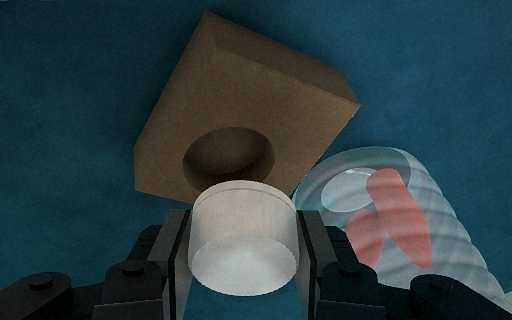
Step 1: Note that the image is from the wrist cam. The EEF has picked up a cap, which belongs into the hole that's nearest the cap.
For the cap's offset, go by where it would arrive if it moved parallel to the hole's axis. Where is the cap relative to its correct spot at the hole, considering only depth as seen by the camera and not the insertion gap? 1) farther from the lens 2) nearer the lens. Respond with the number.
2
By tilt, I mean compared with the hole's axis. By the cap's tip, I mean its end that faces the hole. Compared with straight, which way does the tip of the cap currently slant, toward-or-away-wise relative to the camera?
Away from the camera
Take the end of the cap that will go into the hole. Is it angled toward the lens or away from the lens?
Away from the lens
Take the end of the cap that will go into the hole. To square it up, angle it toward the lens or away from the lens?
Toward the lens
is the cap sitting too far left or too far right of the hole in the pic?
too far right
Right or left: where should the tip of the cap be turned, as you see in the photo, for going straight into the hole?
left
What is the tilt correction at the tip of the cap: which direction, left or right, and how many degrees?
Left, 11°
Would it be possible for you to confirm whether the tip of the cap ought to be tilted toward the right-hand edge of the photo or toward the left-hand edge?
It ought to be tilted toward the left-hand edge.
